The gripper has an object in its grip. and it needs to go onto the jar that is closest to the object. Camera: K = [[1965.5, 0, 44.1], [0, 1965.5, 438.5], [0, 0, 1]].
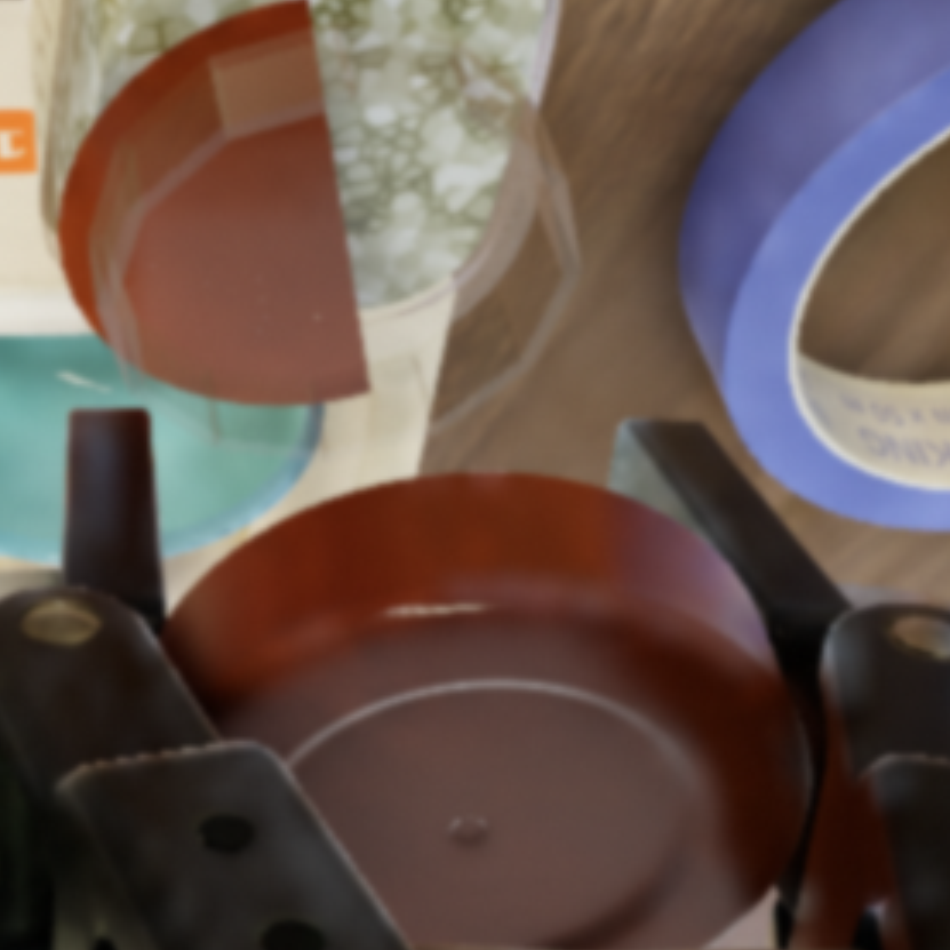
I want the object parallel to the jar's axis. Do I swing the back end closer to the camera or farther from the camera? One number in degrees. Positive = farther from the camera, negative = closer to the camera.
7
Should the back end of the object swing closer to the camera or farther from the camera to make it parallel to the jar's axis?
farther
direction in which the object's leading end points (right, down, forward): [0.01, -0.62, 0.79]
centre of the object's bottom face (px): (444, 709)
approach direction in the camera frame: [-0.06, -0.70, 0.71]
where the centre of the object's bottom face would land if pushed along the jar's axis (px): (360, 381)
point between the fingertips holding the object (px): (368, 505)
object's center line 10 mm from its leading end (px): (465, 817)
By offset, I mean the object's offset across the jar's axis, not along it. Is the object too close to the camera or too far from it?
Too far
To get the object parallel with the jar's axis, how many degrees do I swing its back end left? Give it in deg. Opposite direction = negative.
-2
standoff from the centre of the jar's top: 34.5 mm
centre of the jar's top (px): (337, 292)
